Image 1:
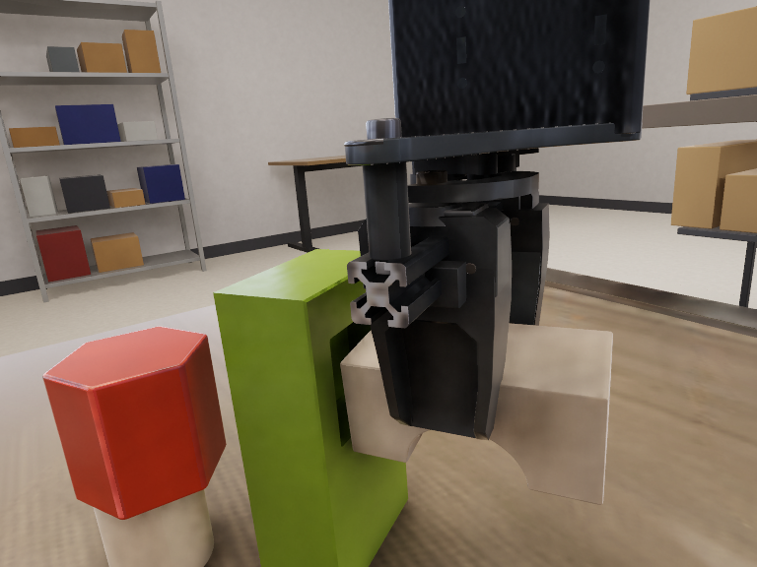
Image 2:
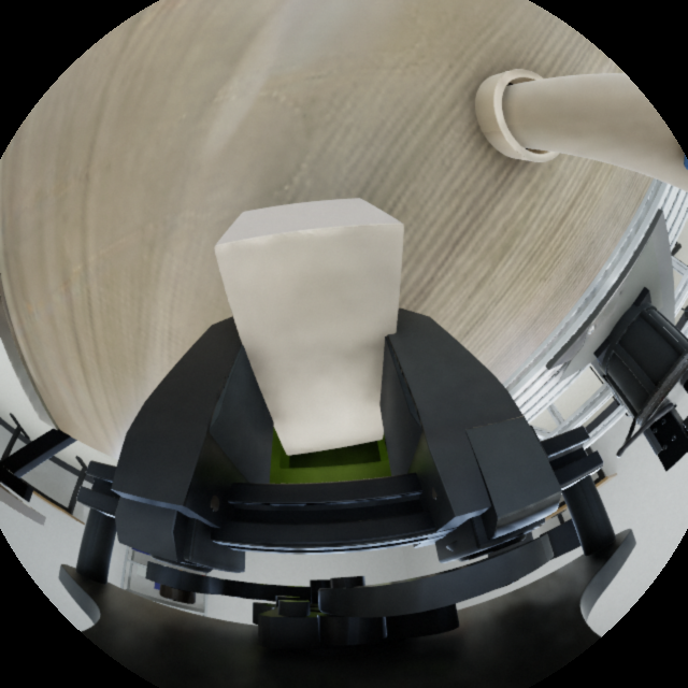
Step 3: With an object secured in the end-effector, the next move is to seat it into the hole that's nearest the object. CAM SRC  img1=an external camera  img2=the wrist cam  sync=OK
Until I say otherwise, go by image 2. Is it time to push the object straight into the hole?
No. Twist the object 6° clockwise, as seen from its back end. Shift the object 3.4 mm toward the camera. Then guide it straight in.

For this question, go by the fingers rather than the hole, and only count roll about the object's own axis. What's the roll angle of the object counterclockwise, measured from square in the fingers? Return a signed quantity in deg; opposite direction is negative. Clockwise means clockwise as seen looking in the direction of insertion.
+7
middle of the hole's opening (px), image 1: (364, 368)
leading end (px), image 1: (368, 378)
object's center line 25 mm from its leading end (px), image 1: (452, 391)
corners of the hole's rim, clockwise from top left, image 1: (329, 339), (384, 299), (391, 391), (341, 448)
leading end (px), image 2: (328, 413)
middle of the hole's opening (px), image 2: (330, 423)
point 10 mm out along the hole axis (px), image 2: (328, 404)
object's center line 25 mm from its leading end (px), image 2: (321, 358)
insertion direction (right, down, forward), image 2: [0.03, 0.78, 0.63]
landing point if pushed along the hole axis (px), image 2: (328, 415)
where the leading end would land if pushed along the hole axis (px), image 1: (366, 378)

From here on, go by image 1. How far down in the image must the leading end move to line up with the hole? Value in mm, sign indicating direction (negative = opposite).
-2.6

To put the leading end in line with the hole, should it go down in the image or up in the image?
up

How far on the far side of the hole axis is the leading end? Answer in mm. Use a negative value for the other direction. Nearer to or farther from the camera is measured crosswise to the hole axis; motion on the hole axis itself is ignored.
+2.2
